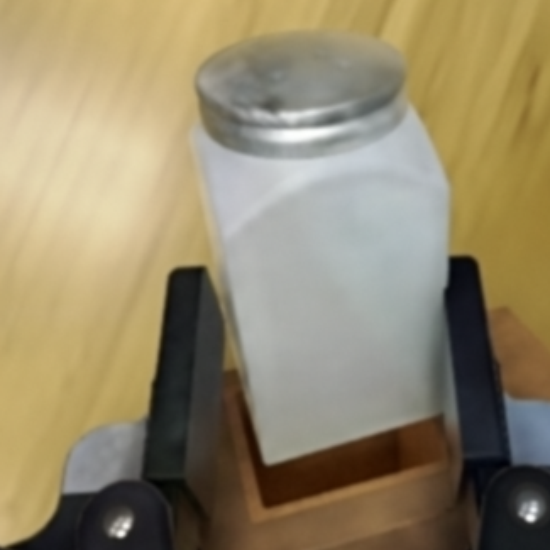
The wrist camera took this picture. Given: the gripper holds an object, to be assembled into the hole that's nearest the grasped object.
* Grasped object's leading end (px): x=331, y=377
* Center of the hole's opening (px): x=336, y=422
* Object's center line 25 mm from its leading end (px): x=321, y=279
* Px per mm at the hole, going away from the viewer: 3.2
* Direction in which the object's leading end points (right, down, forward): [0.05, 0.81, 0.59]
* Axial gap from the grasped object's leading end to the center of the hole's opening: 9 mm
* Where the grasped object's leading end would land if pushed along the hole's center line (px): x=335, y=414

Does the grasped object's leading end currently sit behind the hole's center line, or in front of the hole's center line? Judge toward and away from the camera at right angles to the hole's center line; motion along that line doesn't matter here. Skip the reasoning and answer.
Behind

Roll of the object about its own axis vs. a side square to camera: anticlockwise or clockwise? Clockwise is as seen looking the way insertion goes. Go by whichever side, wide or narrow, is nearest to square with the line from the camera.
Anticlockwise

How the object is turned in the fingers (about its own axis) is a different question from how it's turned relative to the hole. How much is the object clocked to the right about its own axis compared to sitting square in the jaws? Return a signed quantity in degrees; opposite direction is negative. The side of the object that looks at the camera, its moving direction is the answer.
17

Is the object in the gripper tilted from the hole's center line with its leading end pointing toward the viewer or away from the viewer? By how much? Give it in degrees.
9° away

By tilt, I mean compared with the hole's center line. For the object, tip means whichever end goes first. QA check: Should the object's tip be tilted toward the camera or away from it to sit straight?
The tip should be tilted 9° toward the camera.

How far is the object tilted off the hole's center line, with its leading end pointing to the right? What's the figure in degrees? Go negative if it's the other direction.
-1

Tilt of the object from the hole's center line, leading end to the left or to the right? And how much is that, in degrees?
1° left
